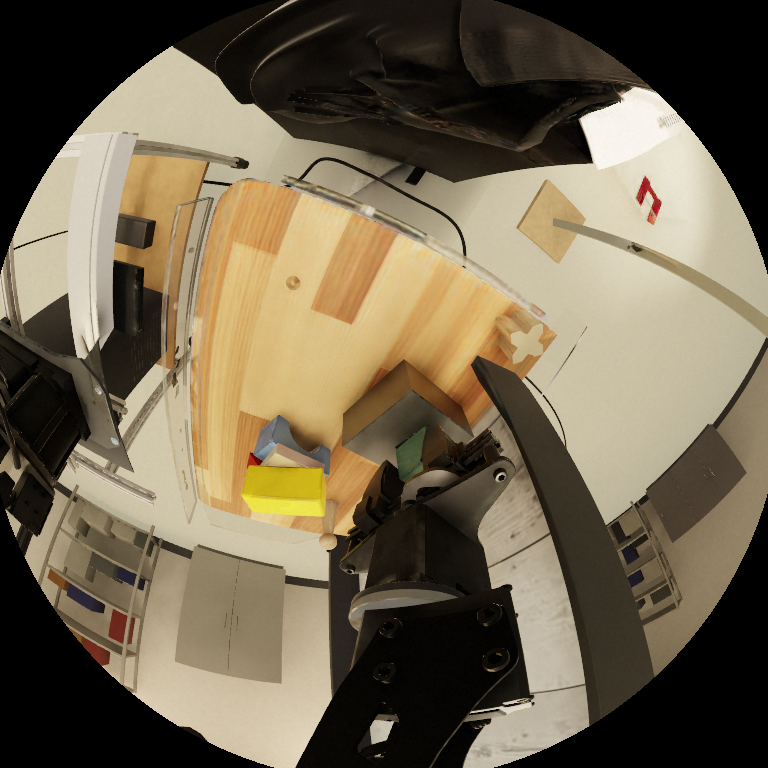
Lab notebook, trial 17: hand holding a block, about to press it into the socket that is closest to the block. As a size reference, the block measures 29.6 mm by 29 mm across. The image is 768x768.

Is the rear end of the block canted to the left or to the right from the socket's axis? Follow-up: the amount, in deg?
2° right
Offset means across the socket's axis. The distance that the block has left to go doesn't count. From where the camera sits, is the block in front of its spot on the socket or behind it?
in front
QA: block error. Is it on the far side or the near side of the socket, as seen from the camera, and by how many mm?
Near side, 5 mm
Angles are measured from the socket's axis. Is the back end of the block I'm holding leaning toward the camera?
Yes.
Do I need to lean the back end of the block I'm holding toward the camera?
No.
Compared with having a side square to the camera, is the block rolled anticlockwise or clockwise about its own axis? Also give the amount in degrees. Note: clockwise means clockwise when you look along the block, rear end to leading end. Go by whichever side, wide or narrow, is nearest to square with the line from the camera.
29° anticlockwise
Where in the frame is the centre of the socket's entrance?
(424, 444)
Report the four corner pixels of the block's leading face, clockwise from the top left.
(394, 449), (425, 423), (451, 445), (421, 469)
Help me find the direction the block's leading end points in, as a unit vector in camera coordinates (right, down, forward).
[-0.06, -0.43, 0.90]
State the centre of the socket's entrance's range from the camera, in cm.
20.4 cm
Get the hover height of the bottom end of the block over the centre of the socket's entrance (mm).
6
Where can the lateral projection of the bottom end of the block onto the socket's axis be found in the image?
(425, 451)
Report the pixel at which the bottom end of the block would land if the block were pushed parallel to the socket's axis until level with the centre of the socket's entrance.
(422, 441)
